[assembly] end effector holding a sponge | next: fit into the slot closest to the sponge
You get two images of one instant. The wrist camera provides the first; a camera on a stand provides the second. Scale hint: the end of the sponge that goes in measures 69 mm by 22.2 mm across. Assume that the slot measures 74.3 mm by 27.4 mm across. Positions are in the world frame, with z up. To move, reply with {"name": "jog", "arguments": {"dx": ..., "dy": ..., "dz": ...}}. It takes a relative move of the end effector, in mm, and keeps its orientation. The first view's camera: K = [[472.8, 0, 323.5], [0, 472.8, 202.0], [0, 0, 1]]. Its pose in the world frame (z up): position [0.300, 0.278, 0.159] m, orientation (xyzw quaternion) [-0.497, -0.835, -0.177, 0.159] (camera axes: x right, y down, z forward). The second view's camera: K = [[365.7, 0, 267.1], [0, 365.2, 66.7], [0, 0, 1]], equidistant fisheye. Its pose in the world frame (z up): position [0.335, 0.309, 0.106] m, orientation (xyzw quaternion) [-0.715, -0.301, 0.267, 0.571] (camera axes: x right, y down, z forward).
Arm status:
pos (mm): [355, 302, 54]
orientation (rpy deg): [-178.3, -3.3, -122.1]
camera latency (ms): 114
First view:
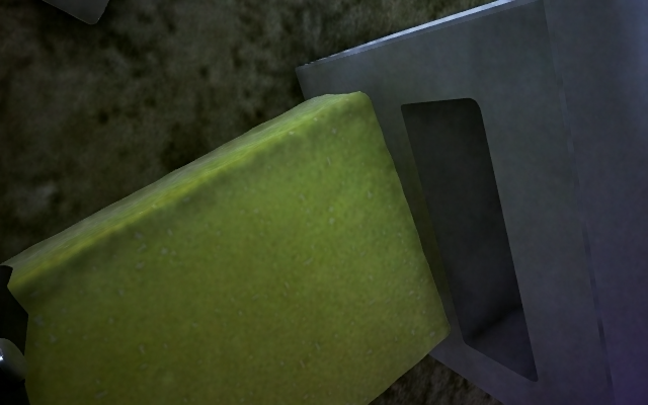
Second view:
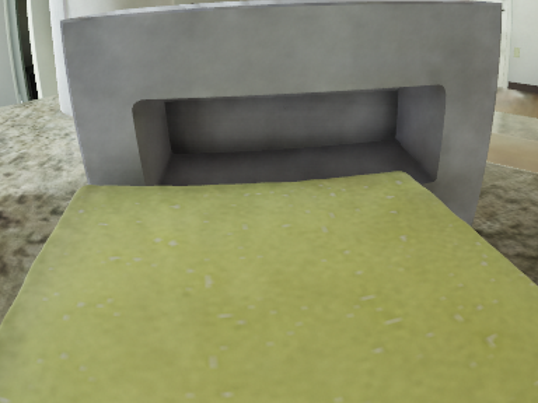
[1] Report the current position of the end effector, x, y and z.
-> [355, 302, 54]
